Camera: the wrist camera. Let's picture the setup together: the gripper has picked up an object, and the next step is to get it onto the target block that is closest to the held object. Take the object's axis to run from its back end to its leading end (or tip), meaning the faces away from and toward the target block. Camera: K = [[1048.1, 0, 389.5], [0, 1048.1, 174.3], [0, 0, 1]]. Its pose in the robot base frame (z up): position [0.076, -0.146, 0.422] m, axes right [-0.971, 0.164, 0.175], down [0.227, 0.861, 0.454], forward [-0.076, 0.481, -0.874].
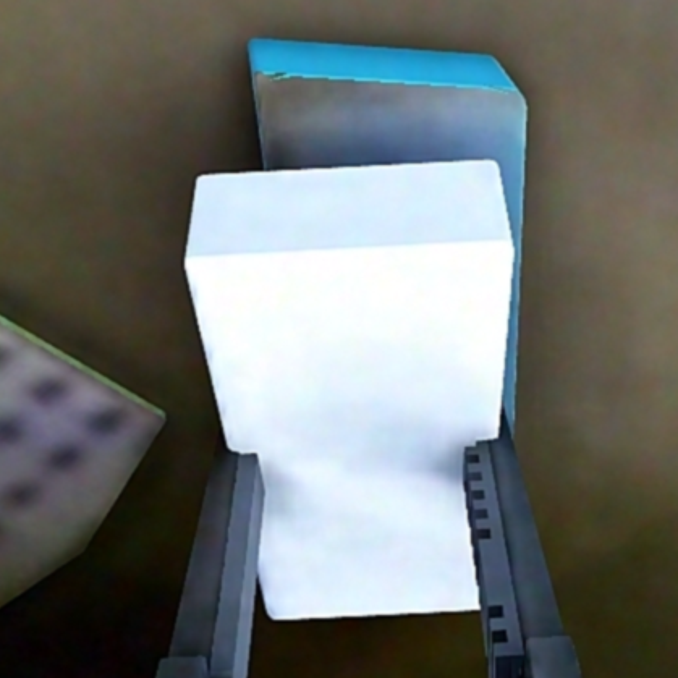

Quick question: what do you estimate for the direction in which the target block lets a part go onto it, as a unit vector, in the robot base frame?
[0.00, 0.00, -1.00]
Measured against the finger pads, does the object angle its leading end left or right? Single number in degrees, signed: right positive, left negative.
0
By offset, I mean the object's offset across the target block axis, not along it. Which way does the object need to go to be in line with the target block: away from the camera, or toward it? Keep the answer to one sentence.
It needs to go away from the camera.
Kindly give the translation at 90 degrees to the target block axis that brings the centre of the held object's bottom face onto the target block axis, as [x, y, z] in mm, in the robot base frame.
[-10.0, 2.2, 0.0]
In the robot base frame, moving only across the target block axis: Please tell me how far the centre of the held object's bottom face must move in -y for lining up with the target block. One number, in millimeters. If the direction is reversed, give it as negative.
-2.2
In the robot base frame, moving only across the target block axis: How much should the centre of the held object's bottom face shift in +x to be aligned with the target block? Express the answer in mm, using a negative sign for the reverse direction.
-10.0
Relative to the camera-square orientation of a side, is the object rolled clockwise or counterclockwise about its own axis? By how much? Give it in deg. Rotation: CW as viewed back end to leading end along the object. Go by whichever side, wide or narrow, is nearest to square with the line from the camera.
Counterclockwise, 2°
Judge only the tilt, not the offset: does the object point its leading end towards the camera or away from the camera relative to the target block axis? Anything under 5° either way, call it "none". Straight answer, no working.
Towards
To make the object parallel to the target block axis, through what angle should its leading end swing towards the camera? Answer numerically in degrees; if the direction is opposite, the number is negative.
-12
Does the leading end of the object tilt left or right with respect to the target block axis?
Right
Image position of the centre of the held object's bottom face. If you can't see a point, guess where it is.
(364, 383)
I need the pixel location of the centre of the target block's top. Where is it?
(402, 326)
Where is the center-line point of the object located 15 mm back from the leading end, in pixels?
(366, 453)
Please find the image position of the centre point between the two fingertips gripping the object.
(364, 424)
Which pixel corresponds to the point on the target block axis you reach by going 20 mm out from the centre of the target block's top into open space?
(423, 389)
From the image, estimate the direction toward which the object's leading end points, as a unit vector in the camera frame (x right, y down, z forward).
[-0.04, -0.66, 0.75]
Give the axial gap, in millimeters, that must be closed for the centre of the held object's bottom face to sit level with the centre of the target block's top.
16.8 mm
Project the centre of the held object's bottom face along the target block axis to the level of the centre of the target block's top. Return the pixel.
(351, 329)
